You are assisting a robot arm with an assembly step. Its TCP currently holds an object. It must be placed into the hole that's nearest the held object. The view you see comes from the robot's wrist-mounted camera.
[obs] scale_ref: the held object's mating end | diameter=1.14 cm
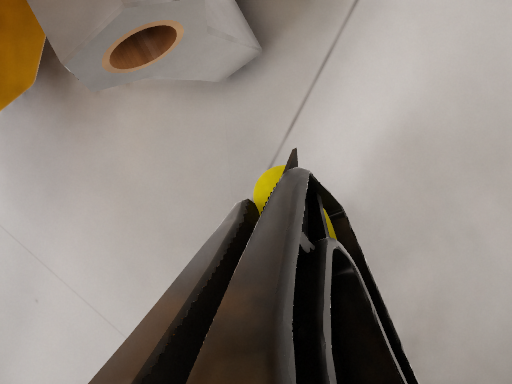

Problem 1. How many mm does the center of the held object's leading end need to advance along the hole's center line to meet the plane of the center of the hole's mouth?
27.8 mm

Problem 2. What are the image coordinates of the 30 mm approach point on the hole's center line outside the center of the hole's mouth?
(230, 205)

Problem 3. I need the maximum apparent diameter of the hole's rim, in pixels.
74 px

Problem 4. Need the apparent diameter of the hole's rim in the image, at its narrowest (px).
32 px

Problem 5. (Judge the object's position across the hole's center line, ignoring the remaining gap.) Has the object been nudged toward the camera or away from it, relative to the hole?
Away from it

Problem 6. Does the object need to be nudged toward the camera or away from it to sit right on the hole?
Toward it

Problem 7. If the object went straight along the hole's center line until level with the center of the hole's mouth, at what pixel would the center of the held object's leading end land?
(193, 24)

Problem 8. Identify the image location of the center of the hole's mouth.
(144, 48)

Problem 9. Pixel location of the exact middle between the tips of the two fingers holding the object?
(287, 206)

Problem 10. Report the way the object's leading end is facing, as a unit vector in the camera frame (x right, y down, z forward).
[-0.39, -0.92, 0.03]

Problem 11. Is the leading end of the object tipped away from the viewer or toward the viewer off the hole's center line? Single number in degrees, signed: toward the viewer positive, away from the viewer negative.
-0.8

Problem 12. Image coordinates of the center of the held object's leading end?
(272, 167)

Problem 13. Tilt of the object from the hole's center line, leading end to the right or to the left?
Right

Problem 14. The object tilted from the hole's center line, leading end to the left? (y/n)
No
